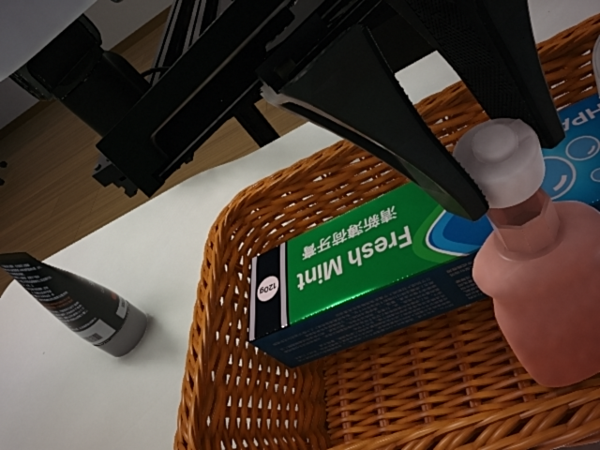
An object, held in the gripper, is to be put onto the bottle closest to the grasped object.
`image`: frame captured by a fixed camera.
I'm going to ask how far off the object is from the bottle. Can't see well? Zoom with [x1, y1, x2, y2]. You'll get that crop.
[430, 100, 580, 250]
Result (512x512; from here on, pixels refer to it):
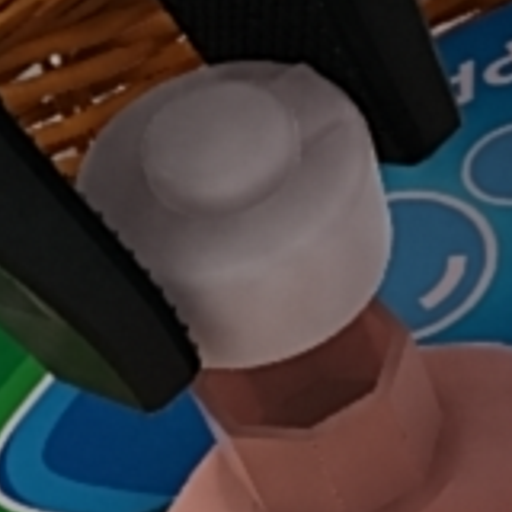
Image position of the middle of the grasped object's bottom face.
(246, 260)
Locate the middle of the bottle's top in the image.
(295, 360)
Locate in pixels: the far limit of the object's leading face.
(205, 167)
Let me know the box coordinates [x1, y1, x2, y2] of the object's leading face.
[110, 153, 393, 374]
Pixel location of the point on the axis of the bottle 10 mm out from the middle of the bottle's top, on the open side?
(265, 293)
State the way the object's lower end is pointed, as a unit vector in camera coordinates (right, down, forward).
[0.48, 0.51, 0.71]
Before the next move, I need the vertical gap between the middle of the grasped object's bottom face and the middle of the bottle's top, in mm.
10.1 mm
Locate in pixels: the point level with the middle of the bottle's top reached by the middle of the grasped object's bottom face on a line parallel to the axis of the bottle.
(277, 327)
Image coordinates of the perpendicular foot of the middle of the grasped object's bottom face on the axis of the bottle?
(264, 293)
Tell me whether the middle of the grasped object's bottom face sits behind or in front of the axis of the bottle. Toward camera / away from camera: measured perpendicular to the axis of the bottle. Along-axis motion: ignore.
behind
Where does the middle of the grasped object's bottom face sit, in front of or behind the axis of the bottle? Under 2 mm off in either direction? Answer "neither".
behind
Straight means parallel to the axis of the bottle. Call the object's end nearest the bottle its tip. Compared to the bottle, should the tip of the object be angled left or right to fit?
Right.
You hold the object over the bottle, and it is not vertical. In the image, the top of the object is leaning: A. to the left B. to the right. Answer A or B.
B
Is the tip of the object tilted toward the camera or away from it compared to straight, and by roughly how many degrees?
Away from the camera, 8°
